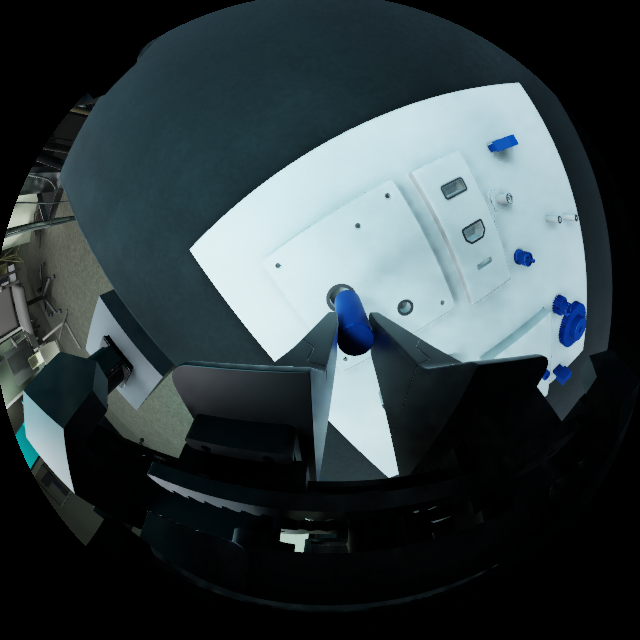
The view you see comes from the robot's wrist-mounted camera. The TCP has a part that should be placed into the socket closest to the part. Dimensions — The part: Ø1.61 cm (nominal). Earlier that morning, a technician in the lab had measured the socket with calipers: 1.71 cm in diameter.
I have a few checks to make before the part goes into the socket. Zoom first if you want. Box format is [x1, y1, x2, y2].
[290, 240, 390, 340]
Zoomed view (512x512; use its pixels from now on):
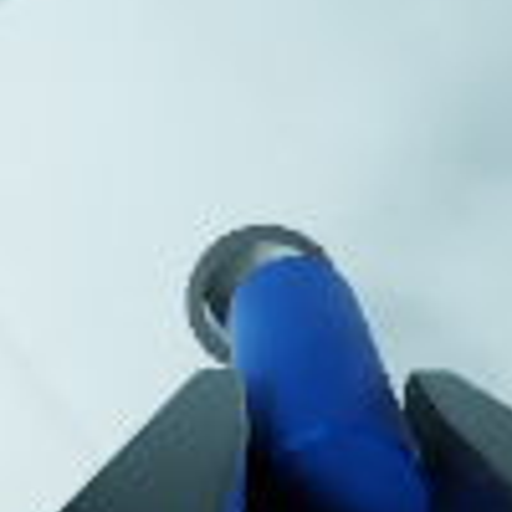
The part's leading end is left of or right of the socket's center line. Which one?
Right
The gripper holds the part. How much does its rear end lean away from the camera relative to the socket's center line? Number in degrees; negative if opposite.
2
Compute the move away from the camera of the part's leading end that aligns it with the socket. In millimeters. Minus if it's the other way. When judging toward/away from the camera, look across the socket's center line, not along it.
3.8
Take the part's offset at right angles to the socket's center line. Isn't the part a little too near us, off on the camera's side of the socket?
Yes
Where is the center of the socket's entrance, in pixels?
(264, 301)
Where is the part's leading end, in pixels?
(294, 317)
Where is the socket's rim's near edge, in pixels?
(253, 243)
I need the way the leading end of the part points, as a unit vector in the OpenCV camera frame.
[0.04, -0.41, 0.91]
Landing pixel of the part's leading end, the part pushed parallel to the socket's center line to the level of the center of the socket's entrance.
(283, 271)
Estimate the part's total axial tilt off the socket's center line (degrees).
2°
